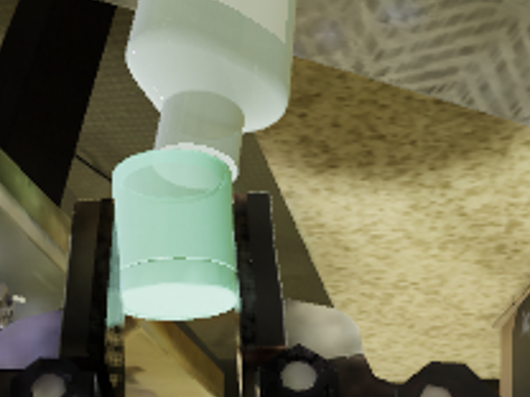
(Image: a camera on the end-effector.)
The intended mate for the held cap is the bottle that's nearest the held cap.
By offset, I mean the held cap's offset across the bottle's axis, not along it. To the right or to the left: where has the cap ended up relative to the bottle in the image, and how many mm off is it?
To the left, 4.1 mm

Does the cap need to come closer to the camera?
No.

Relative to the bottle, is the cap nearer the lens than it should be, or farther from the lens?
Nearer

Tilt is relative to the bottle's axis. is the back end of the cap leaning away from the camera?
yes

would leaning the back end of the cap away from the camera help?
no

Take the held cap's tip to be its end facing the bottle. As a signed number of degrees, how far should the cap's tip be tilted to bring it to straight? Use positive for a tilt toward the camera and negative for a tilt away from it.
-4°

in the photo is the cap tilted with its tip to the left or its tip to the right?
left
